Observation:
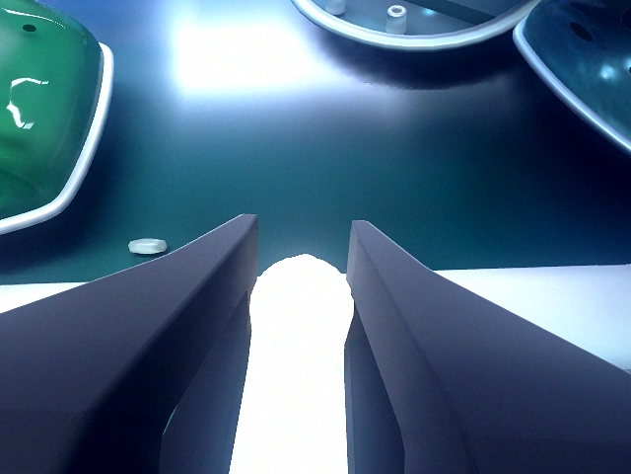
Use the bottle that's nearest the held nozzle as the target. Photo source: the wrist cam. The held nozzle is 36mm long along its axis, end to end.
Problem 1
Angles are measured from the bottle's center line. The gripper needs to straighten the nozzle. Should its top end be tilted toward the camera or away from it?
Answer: away
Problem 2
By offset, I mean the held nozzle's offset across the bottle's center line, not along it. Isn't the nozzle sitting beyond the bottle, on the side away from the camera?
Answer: Yes
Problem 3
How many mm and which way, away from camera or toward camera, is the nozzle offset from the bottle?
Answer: 2.2 mm away from the camera.
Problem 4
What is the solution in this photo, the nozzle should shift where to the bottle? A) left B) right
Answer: A
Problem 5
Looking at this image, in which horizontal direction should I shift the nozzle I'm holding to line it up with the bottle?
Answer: To the left.
